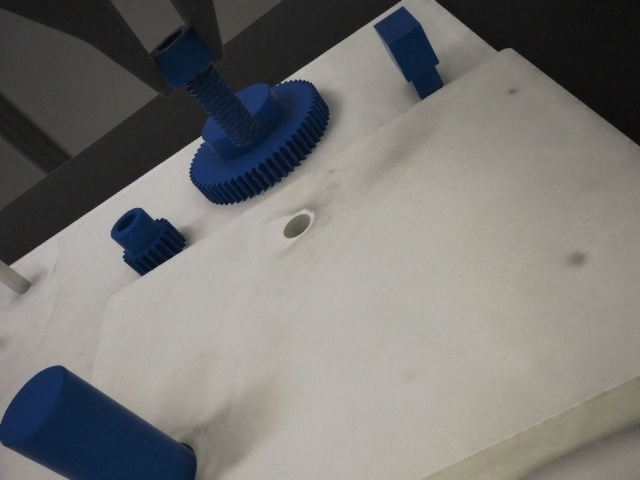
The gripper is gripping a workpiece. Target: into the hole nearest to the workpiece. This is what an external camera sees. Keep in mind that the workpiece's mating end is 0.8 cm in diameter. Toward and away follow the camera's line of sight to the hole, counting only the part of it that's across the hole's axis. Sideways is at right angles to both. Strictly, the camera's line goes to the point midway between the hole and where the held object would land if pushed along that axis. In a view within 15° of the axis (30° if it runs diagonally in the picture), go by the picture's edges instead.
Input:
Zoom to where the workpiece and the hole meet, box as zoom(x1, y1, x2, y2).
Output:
zoom(180, 30, 450, 300)
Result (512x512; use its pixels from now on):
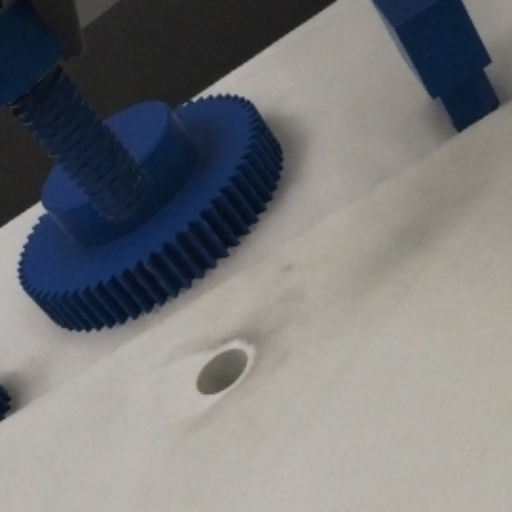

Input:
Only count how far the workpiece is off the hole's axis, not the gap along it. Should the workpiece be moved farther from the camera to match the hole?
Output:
Yes

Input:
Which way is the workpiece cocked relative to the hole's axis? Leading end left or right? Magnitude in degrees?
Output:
Right, 1°

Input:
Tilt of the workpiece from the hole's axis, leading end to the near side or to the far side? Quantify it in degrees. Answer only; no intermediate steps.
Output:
Near side, 1°
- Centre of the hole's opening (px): (221, 370)
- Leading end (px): (129, 201)
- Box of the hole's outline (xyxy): [196, 348, 246, 393]
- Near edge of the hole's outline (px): (231, 383)
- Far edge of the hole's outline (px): (211, 358)
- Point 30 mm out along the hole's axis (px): (98, 223)
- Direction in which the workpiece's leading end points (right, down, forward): [0.54, 0.63, 0.55]
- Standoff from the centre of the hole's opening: 31.9 mm
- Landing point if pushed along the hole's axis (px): (260, 364)
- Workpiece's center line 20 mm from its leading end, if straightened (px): (28, 75)
